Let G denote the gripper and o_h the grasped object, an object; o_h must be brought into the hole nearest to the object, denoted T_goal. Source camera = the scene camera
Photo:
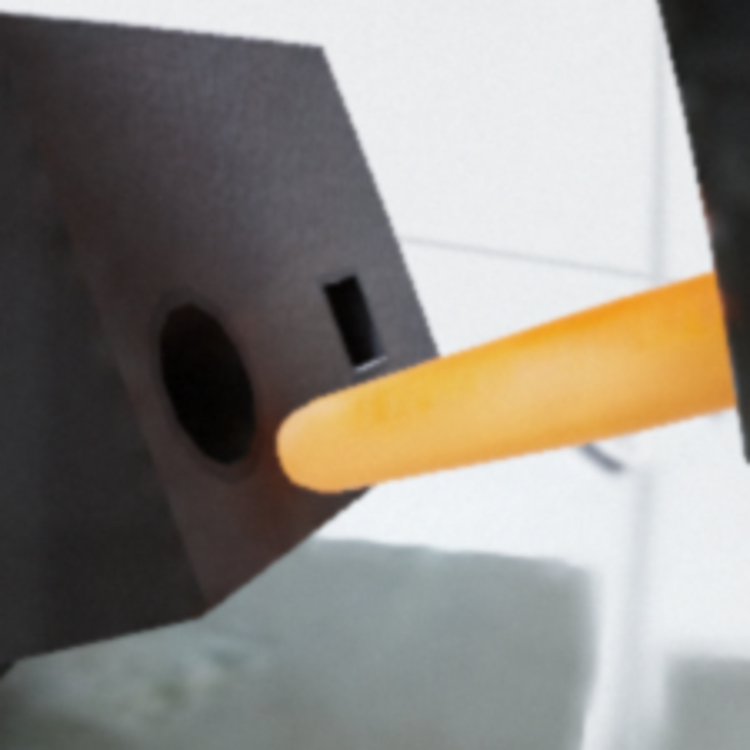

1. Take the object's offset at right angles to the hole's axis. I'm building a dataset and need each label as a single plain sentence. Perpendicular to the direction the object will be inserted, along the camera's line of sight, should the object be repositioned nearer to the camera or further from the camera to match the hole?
It should be repositioned nearer to the camera.
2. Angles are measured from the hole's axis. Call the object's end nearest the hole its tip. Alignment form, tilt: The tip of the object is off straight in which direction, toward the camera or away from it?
The tip is off straight by 4° away from the camera.
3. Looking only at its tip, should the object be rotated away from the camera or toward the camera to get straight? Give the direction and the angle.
Toward the camera, 4°
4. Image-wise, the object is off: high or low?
Low
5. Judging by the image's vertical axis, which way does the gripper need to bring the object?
Up
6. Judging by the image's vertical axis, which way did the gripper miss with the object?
Down
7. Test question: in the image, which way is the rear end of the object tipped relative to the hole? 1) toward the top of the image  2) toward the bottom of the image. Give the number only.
2
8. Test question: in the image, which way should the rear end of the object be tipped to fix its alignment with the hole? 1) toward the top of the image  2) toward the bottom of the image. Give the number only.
1
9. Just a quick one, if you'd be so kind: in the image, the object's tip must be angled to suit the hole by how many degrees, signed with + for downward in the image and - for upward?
+2°
